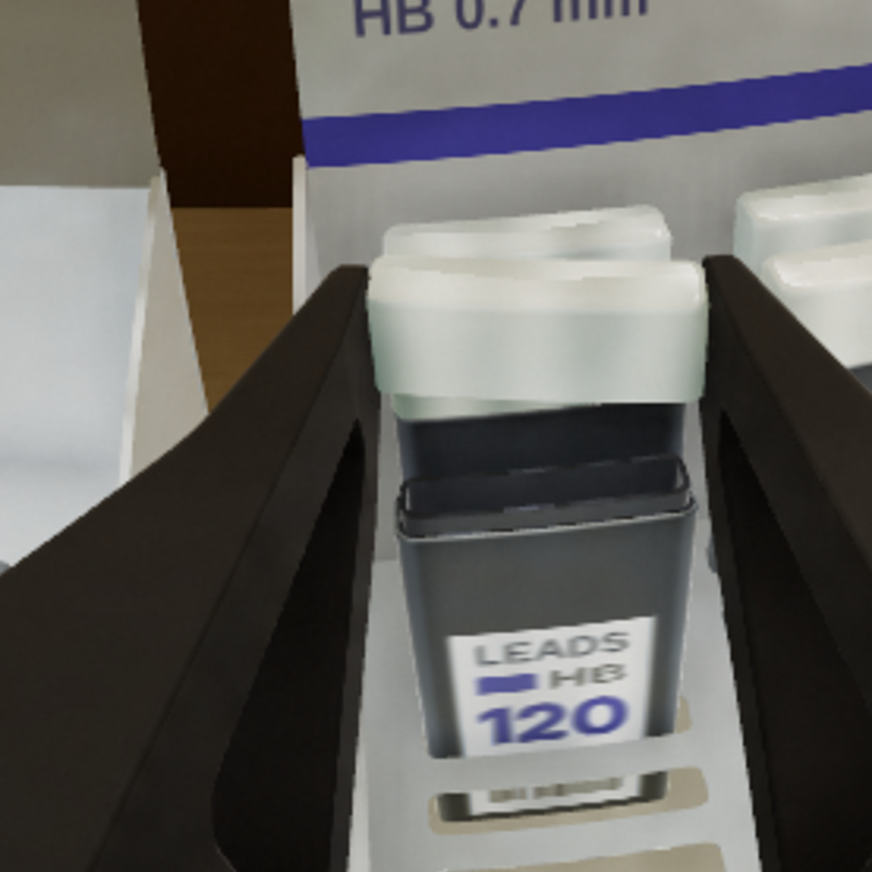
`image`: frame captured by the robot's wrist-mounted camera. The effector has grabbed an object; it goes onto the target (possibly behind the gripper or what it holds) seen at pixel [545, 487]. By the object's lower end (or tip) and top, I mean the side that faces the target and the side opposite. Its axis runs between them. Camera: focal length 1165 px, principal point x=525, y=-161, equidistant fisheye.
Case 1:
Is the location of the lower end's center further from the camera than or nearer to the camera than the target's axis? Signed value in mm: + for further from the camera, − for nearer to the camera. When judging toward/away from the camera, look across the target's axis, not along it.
0
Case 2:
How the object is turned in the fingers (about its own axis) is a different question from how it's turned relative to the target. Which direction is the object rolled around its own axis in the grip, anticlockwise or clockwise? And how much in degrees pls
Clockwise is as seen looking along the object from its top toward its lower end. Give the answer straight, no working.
6° clockwise
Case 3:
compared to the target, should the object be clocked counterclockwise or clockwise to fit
counterclockwise
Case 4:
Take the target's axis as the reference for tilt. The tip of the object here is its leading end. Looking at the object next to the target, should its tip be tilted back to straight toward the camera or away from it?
Its tip should be tilted back toward the camera.
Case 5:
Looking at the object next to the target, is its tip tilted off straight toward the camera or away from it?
Its tip is tilted off away from the camera.
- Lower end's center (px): x=538, y=376
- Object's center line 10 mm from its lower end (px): x=535, y=297
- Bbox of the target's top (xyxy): [400, 453, 687, 519]
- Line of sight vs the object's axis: 49°
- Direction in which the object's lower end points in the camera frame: [0.03, 0.97, 0.25]
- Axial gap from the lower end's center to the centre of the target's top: 16 mm
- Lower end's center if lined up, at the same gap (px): x=544, y=375
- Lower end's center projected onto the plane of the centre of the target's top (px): x=540, y=488
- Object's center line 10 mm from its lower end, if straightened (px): x=536, y=295
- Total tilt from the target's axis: 2°
